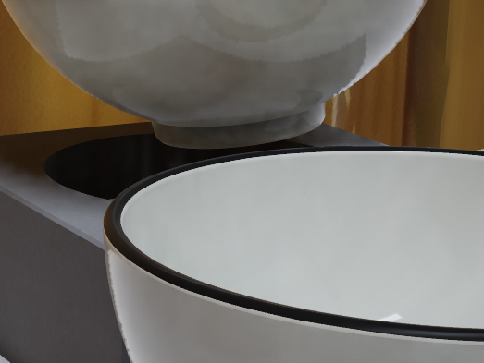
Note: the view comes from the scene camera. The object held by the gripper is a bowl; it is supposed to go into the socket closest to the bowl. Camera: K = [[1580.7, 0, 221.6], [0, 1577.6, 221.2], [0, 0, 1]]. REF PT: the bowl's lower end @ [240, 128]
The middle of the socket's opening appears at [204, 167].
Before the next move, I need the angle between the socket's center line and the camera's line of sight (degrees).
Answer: 76.1
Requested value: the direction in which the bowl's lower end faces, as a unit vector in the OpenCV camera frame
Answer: [0.11, 0.96, 0.27]
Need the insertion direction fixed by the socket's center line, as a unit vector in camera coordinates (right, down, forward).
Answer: [-0.03, 0.96, 0.27]
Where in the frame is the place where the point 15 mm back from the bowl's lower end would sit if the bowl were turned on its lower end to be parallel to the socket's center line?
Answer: [242, 67]
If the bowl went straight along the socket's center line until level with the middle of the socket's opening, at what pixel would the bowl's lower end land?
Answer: [238, 174]
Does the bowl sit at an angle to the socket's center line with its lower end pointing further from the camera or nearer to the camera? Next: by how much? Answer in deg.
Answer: 0.2 deg further
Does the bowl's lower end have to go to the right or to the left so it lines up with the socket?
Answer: Left
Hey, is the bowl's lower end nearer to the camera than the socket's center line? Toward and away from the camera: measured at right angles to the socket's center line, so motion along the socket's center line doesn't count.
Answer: Yes
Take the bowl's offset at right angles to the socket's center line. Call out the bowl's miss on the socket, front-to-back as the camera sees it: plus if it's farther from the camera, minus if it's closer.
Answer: -6 mm
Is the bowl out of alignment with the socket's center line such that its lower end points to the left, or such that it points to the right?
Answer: Right
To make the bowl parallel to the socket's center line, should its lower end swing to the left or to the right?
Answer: Left
